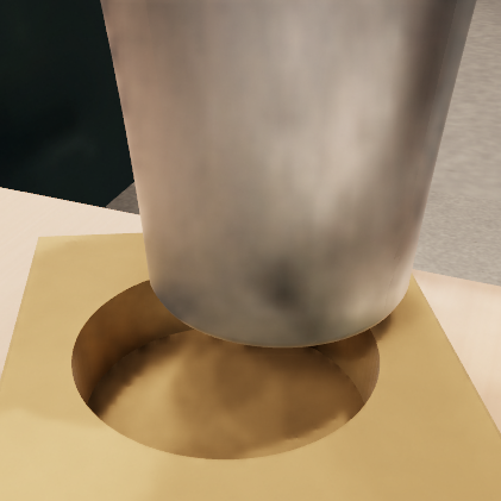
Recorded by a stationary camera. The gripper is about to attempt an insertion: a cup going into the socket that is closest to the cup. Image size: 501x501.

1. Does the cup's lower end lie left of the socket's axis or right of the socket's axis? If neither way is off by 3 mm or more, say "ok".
right
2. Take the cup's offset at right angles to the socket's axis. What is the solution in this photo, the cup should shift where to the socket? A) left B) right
A
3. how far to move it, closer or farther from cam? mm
closer, 22.4 mm
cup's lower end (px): (277, 275)
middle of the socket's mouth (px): (225, 346)
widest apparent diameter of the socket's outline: 308 px
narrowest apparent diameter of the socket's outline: 191 px
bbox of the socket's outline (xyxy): [71, 267, 379, 458]
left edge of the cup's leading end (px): (152, 274)
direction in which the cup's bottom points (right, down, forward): [0.02, 0.77, 0.64]
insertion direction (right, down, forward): [0.00, 0.76, 0.64]
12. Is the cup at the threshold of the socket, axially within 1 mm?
no
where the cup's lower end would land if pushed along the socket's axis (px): (276, 291)
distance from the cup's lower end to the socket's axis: 25.0 mm
